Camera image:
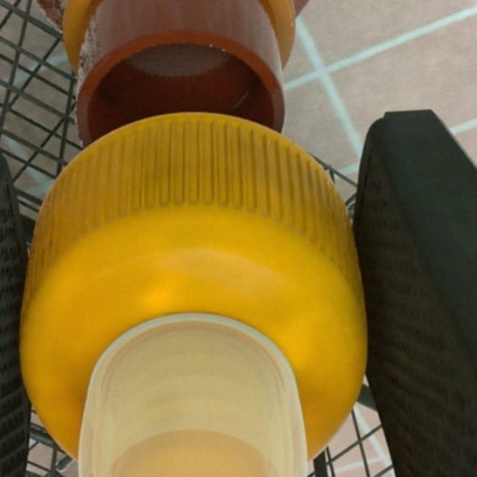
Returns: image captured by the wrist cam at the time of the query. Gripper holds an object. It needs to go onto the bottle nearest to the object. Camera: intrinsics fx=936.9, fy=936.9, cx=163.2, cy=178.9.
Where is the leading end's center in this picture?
x=192, y=256
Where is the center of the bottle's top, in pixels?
x=180, y=121
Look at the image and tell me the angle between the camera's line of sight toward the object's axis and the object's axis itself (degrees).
32
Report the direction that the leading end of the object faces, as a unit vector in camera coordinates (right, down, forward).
[0.02, -0.45, 0.89]
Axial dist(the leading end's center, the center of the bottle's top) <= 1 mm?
No
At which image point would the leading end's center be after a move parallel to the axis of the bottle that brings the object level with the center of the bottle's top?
x=187, y=139
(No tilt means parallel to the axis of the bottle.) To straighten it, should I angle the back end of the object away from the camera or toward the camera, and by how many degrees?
Away from the camera, 14 degrees
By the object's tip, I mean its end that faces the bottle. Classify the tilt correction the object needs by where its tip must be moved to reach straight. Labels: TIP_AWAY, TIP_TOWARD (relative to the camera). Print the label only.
TIP_TOWARD
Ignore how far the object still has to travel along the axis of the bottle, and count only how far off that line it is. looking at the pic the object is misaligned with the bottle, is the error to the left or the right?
to the right
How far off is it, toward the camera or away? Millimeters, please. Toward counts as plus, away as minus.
-2.8 mm
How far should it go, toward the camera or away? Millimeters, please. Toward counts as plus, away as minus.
+2.8 mm
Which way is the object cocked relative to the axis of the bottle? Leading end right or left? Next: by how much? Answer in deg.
1 deg right
